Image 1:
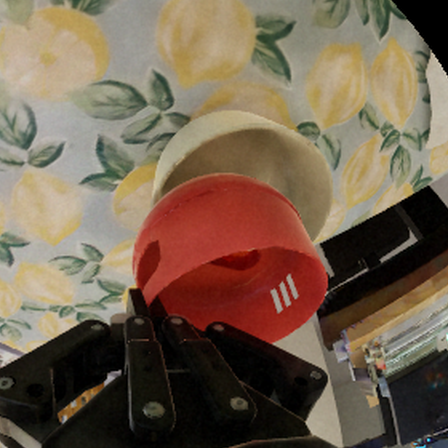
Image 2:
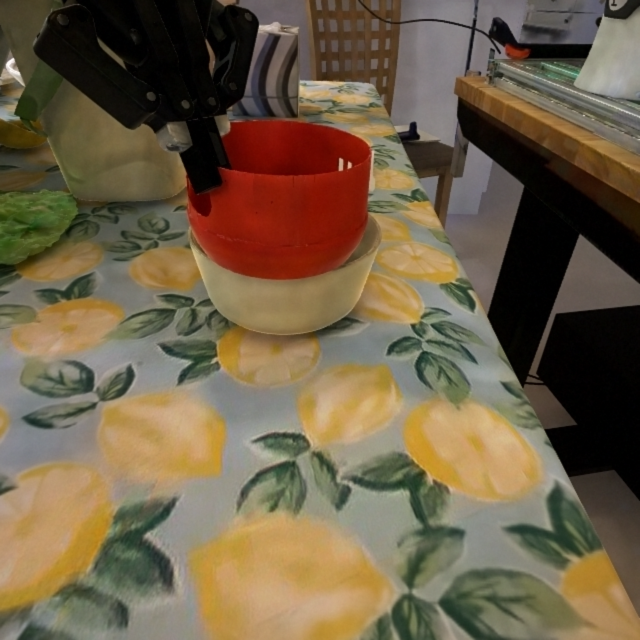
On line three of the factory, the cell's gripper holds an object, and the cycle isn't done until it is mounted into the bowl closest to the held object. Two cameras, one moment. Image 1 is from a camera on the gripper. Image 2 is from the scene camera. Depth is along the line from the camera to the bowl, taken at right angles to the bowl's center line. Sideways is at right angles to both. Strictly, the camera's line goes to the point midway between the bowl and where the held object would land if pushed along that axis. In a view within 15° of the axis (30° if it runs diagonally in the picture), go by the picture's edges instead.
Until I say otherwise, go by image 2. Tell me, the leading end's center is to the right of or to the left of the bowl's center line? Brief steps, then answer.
Leading end at [278, 242], bowl at [286, 227]
Gap along the axis ≈ 2.0 mm
Pushed straight in, it lands at [278, 244]
Its miss has a component of 7.4 px to the left
Scale that way ≈ 1.36 px/mm
Offset = 7.4 / 1.36 = 5.4 mm
Answer: Left

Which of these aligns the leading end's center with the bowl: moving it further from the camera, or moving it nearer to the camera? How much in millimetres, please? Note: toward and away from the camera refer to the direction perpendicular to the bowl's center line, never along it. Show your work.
Image 2: leading end at [278, 242], bowl at [286, 227]
Image 1: leading end at [212, 235], bowl at [248, 219]
Let g be the gap along the axis, d the offset away from image 2's camera, and s the offset to the right in image 2
s ≈ -5.5 mm
In image 2 it looks -10.3 mm out along the axis: 0.91 g + 0.42 d = -10.3
In image 1 it looks -29.2 mm across the axis (right is positive): 1.0 d + 0.05 s = -29.2
Solving: g = 2.0 mm, d = -28.9 mm
Answer: Further, 28.9 mm
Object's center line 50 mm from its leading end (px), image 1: [230, 292]
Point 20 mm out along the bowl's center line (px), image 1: [258, 238]
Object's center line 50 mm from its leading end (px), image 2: [278, 173]
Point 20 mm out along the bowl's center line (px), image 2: [286, 202]
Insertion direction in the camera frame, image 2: [-0.03, 0.82, 0.57]
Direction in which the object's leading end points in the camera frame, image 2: [-0.05, 0.82, 0.57]
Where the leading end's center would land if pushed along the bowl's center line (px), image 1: [212, 233]

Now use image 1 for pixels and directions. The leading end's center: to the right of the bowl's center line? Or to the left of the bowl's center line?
Left
